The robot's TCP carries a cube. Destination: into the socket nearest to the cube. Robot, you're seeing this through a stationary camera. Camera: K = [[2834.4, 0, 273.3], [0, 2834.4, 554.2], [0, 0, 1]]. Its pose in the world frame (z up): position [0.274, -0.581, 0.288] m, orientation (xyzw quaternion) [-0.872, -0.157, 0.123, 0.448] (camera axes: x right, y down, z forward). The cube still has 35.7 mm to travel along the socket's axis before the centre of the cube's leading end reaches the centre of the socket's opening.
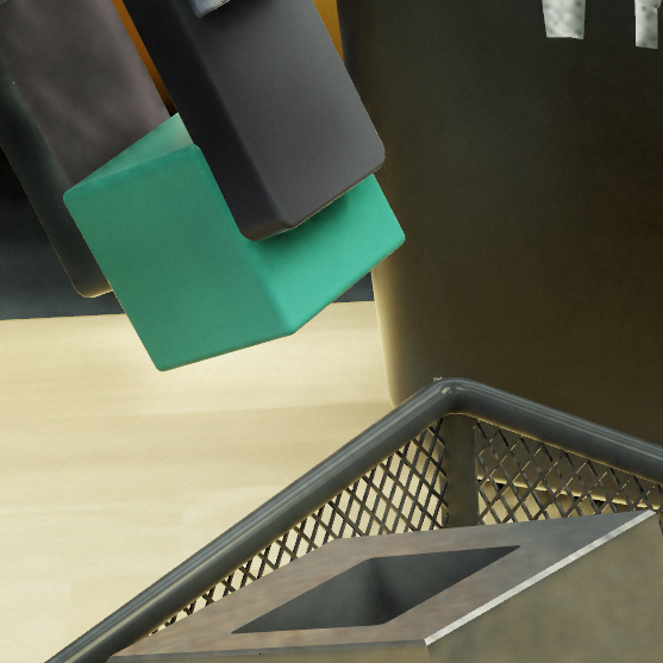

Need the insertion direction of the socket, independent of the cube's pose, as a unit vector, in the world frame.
[0.35, -0.26, -0.90]
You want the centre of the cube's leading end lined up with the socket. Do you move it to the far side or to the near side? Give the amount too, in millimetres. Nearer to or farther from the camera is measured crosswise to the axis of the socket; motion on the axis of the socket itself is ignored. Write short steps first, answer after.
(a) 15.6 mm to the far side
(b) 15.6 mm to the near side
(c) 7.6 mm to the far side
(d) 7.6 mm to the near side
Leading end at (283, 308), socket at (375, 589)
Gap along the axis ≈ 35.7 mm
Pushed straight in, it lands at (366, 578)
Its miss has a component of 13.2 px to the far side
Scale that way ≈ 1.73 px/mm
Offset = 13.2 / 1.73 = 7.6 mm
Answer: d
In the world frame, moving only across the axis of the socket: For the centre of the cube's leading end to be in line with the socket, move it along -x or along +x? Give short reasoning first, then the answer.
Move right ≈ 0.7 mm, along [0.84, 0.51, 0.19]
Move to the far side ≈ -7.6 mm, along [-0.41, 0.82, -0.40]
x: 0.7 × 0.84 + -7.6 × -0.41 = 3.7 mm
Answer: +x
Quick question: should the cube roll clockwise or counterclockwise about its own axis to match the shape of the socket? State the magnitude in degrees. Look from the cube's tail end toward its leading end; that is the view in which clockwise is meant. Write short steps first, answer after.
Across its leading end, its midline runs from (222, 357) to (341, 261)
Matched to the socket, that would run from (221, 357) to (342, 261)
So it's rolled about 1° counterclockwise
Answer: Clockwise, 1 deg
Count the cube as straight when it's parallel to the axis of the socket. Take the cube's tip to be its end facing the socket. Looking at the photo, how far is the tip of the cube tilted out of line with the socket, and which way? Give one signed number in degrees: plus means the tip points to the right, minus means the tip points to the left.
11°
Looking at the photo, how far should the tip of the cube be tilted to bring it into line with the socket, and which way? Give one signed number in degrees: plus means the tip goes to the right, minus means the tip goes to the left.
-11°
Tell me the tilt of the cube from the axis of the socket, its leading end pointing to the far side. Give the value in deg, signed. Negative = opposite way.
5
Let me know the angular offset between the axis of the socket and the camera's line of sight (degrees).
77 deg
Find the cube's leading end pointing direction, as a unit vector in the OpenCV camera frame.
[0.47, 0.84, 0.27]
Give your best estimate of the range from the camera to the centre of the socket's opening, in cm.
35.0 cm
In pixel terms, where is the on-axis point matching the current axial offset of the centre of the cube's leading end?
(290, 313)
